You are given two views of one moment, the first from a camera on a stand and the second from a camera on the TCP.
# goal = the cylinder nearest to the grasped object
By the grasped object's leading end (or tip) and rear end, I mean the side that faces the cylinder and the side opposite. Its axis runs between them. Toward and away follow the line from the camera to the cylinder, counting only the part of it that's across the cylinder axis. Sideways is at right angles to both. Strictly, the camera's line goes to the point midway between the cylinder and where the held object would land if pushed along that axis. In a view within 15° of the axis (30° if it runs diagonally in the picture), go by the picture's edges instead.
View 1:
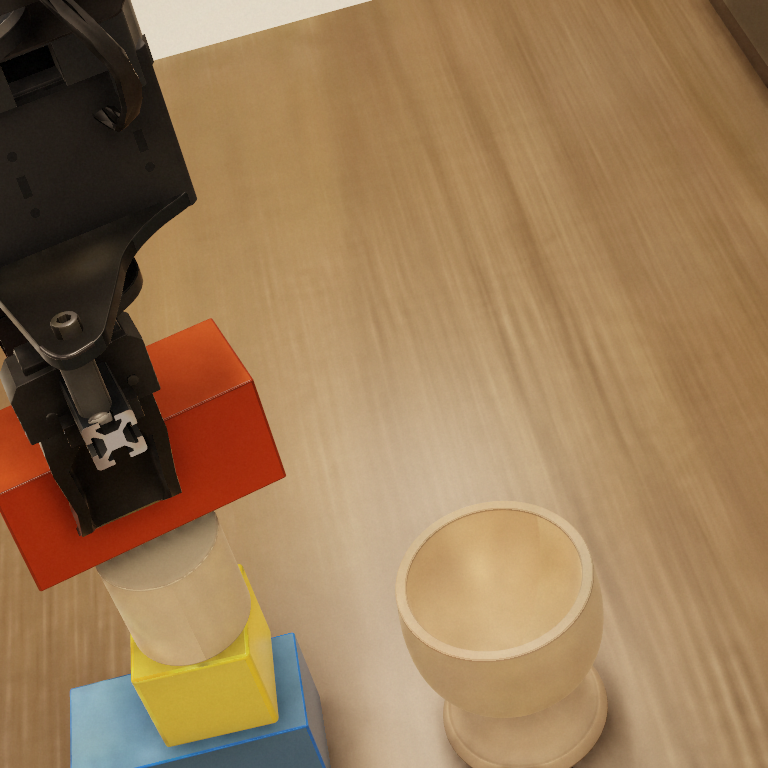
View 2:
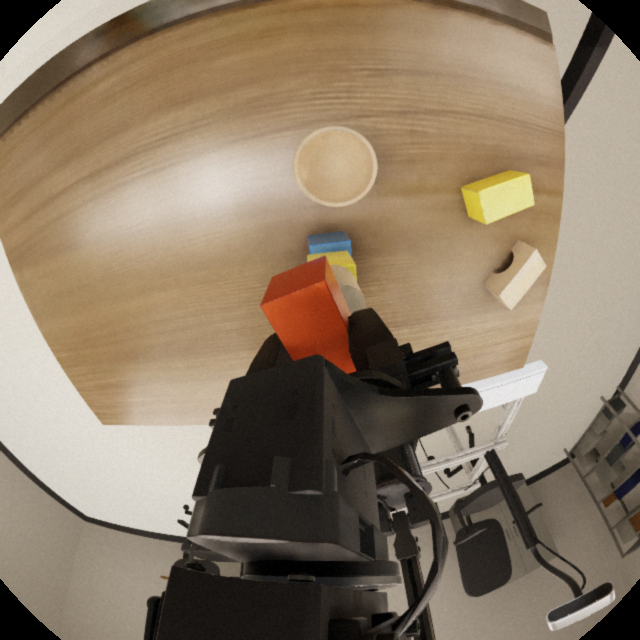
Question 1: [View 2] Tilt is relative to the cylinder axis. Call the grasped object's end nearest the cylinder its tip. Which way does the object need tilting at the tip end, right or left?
Left
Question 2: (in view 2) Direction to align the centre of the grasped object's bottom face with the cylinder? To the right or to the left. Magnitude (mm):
right, 9.7 mm
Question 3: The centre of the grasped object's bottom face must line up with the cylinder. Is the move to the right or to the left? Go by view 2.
right
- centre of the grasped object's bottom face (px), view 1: (147, 497)
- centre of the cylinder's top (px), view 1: (155, 537)
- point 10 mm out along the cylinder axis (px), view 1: (141, 509)
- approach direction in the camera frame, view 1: [0.20, 0.70, 0.69]
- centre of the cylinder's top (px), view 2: (339, 309)
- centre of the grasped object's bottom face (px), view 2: (322, 315)
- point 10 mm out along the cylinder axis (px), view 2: (342, 318)
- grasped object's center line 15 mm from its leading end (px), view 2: (321, 331)
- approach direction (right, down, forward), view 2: [-0.08, -0.52, 0.85]
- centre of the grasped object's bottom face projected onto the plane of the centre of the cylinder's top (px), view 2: (321, 312)
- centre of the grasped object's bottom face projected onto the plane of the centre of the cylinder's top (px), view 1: (151, 507)
